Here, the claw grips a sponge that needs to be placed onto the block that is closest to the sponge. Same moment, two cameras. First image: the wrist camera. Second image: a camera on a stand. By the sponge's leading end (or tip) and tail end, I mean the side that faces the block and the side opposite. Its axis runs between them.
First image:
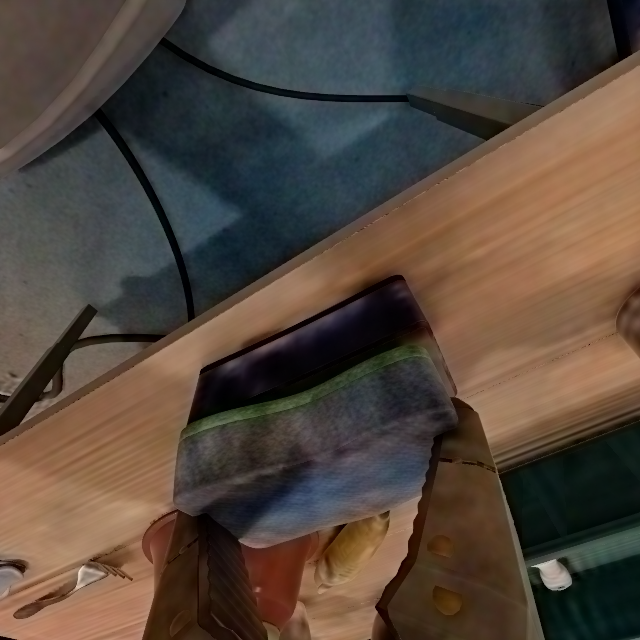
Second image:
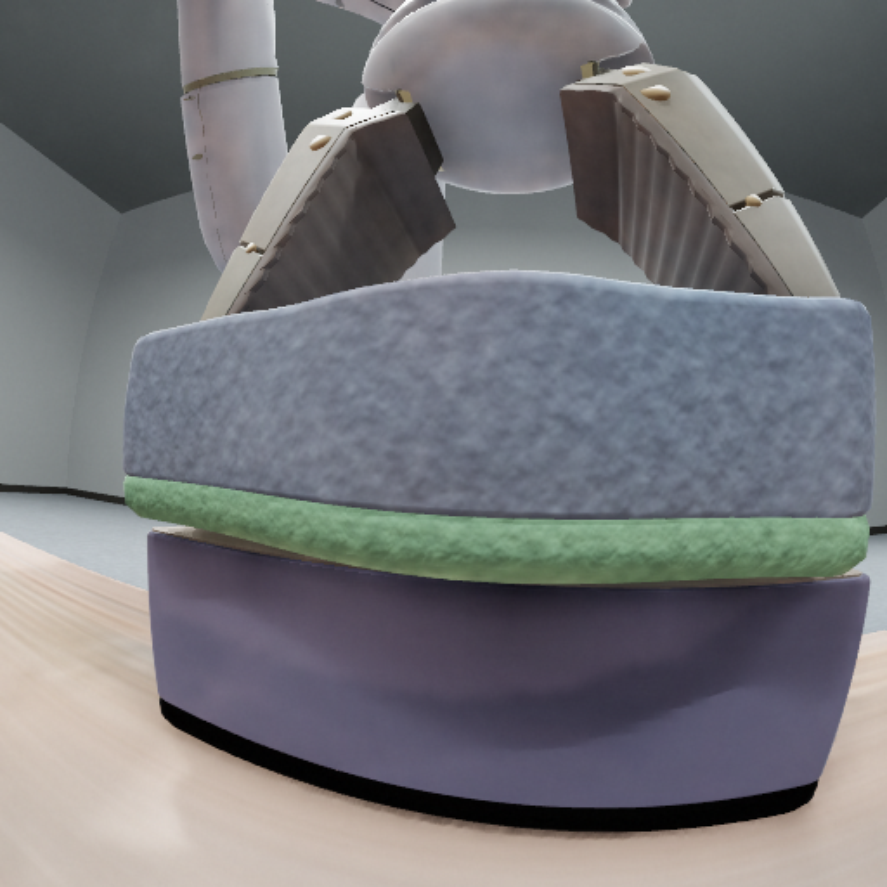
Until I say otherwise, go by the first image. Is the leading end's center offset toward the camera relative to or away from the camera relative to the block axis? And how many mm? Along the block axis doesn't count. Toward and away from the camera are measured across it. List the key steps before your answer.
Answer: The first image: leading end at (324, 426), block at (323, 412)
The second image: leading end at (485, 519), block at (492, 551)
Let g be the gap along the axis, d the offset away from the first image's camera, and s the offset to the right in the first image
s ≈ -0.1 mm
In the first image it looks 6.6 mm out along the axis: 0.77 g + 0.64 d = 6.6
In the second image it looks 5.8 mm out along the axis: 0.99 g - 0.12 d - 0.07 s = 5.8
Solving: g = 6.2 mm, d = 2.9 mm
So: Away, 2.9 mm
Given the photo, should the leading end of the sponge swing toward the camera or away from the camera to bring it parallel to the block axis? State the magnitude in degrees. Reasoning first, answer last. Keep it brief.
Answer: If it were straight, the sponge would be seen about 52° from end-on
It's seen about 58° from end-on
Its tail end leans 58 - 52 = 6° away from the camera, so its leading end points toward the camera
So: Away, 6°
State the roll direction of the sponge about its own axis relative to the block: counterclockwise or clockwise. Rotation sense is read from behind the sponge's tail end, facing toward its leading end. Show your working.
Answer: Across its leading end, its midline runs from (219, 462) to (439, 387)
Matched to the block, that would run from (226, 467) to (436, 380)
So it's rolled about 6° clockwise
So: Clockwise
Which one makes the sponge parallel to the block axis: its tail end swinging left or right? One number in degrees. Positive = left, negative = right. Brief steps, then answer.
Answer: Leading end at (324, 426)
30 mm back along its center line: (335, 487)
If it were straight, that would be at (331, 485)
The difference has a component of 3.6 px right
At about 2.36 px/mm, that's 3.6 / 2.36 = 1.5 mm
Its tail end leans asin(1.5 / 30) = 3° that way, so its leading end points left
So: 3
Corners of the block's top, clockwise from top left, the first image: (181, 428), (427, 319), (460, 398), (247, 480)
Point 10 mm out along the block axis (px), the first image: (325, 429)
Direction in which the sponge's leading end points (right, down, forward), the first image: [-0.14, -0.65, 0.74]
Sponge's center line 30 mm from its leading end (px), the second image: (490, 357)
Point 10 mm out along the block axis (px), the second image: (495, 499)
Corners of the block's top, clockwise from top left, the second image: (137, 527), (291, 518), (746, 540), (886, 573)
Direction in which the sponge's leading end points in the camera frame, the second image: [-0.03, 1.00, 0.01]
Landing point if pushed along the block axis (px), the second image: (484, 553)
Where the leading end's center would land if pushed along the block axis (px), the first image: (323, 416)
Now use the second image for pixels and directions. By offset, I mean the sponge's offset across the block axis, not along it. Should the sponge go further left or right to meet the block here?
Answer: right
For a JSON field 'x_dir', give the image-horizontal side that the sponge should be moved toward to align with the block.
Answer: right
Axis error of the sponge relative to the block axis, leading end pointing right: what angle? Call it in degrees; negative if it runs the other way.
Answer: 0
